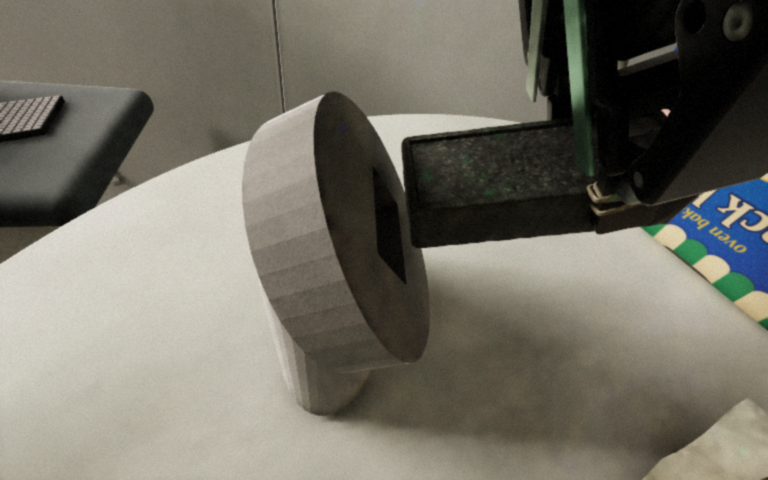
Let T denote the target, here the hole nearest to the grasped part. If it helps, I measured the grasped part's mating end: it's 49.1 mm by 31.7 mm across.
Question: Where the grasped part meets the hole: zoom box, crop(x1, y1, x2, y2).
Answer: crop(350, 50, 680, 380)
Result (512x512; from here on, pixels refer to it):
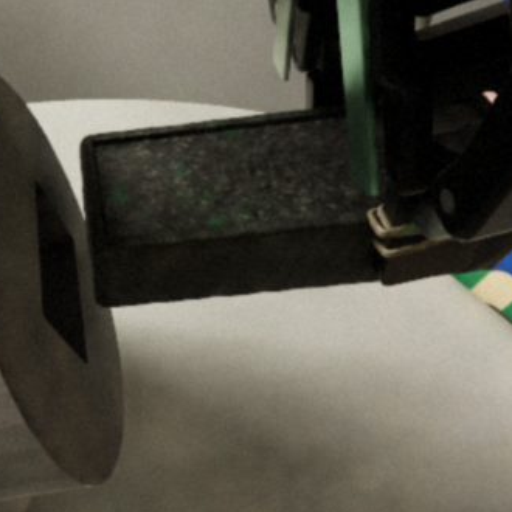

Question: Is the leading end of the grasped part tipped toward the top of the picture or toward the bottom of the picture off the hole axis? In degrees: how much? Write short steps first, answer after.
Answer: Leading end at (85, 222)
50 mm back along its center line: (242, 205)
If it were straight, that would be at (245, 169)
The difference has a component of 33.7 px toward the bottom of the picture
At about 3.28 px/mm, that's 33.7 / 3.28 = 10.3 mm
Its back end leans asin(10.3 / 50) = 12° that way, so its leading end points toward the top of the picture
Answer: Up, 12°

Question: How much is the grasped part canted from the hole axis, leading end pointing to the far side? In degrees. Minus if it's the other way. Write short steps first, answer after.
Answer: If it were straight, the grasped part would be seen about 79° from end-on
It's seen about 91° from end-on
Its back end leans 91 - 79 = 12° to the far side, so its leading end points to the near side
Answer: -12

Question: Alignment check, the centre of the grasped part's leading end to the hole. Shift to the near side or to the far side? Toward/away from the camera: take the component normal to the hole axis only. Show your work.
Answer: Leading end at (85, 222), hole at (61, 270)
Gap along the axis ≈ 9.2 mm
Pushed straight in, it lands at (59, 231)
Its miss has a component of 10.9 px to the far side
Scale that way ≈ 0.81 px/mm
Offset = 10.9 / 0.81 = 13.5 mm
Answer: Near side

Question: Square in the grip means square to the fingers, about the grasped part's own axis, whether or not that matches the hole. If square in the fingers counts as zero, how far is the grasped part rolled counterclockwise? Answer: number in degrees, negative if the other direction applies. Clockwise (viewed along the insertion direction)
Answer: 8
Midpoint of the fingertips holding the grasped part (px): (373, 217)
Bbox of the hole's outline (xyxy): [34, 176, 88, 366]
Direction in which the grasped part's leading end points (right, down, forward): [-0.99, 0.10, 0.06]
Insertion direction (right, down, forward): [-0.92, 0.27, 0.30]
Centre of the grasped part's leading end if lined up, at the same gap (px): (89, 262)
